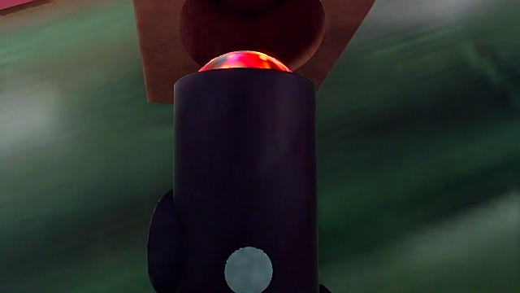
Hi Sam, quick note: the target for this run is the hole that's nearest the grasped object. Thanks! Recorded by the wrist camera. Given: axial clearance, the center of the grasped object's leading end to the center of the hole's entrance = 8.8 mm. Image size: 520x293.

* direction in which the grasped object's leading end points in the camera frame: [-0.01, -1.00, 0.05]
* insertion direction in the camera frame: [-0.05, -0.90, 0.44]
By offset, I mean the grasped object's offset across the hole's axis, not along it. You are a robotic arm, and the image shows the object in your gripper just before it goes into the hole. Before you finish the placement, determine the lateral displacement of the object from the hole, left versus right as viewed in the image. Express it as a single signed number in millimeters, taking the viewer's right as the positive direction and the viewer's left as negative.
-2.7 mm
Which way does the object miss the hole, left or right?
left
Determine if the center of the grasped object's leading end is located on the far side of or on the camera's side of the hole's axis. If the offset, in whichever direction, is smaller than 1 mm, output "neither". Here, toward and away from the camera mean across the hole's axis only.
neither
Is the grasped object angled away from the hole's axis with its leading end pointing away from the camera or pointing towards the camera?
towards
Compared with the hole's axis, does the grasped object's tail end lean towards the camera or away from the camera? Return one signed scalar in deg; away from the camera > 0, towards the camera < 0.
23
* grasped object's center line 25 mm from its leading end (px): (245, 133)
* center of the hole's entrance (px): (252, 36)
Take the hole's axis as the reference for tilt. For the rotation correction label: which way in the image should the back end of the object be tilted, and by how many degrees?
Right, 2°
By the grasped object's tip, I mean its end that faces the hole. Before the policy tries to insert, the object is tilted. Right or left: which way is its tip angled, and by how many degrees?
Right, 2 degrees
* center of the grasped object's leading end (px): (245, 55)
